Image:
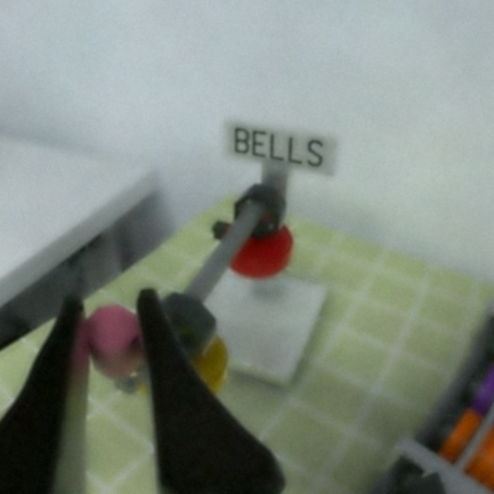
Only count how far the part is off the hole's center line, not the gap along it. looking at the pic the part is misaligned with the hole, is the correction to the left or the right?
to the right
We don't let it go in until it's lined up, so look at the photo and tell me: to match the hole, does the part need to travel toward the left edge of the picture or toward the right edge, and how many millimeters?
Toward the right edge, 5.0 mm
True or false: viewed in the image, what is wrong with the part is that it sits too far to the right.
False
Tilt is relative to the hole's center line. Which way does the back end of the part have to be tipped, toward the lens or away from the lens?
Away from the lens
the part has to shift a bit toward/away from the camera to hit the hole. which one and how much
away, 9.2 mm
